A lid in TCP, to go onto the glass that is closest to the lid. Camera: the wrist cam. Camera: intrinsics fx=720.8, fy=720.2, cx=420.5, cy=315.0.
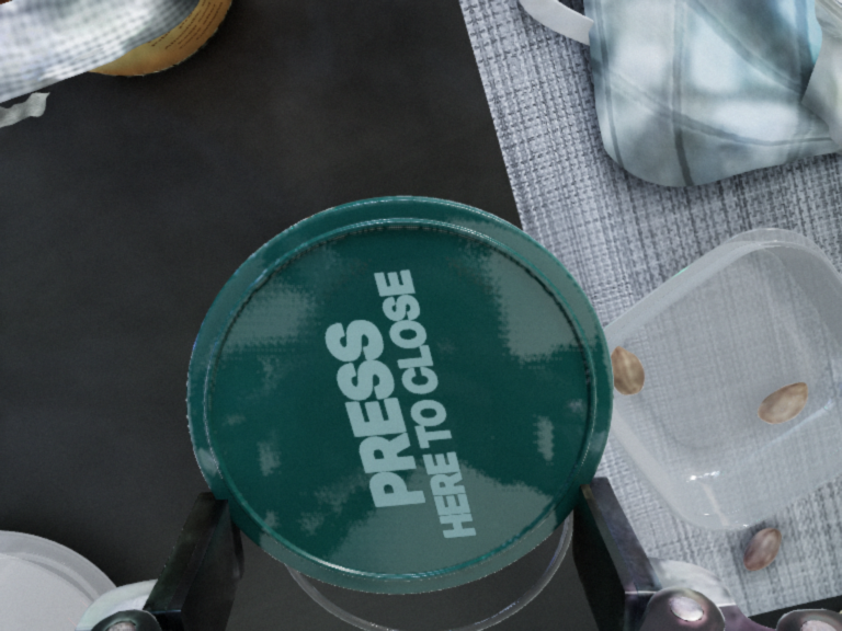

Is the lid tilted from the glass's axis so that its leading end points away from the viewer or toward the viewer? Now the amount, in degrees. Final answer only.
1° toward
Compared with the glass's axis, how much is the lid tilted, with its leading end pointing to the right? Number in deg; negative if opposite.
-2
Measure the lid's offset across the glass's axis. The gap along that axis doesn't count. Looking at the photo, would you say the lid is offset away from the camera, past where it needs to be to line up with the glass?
No
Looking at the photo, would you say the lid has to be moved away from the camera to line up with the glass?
Yes
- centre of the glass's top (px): (421, 511)
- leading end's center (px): (401, 403)
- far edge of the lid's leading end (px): (391, 580)
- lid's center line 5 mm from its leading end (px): (401, 413)
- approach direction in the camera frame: [0.02, -0.27, 0.96]
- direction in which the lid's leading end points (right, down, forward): [-0.02, -0.29, 0.96]
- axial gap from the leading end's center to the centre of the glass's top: 5.5 mm
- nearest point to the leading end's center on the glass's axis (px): (420, 524)
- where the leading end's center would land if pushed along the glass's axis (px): (402, 393)
